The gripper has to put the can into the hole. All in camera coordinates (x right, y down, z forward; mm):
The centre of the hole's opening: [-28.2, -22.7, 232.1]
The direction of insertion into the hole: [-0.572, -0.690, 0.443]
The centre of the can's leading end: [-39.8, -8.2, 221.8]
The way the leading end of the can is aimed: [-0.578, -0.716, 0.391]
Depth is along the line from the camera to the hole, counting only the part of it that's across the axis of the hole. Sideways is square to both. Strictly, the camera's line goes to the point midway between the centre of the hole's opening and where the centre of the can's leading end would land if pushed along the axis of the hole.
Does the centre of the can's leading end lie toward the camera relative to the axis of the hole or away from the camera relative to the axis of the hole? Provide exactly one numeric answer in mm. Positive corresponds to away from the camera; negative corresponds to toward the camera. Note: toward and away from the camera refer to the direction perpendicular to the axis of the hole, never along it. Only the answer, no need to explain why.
-5.9

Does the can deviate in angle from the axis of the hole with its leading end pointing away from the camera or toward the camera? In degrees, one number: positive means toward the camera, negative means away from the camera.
3

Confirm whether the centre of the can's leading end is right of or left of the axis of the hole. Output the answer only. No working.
left
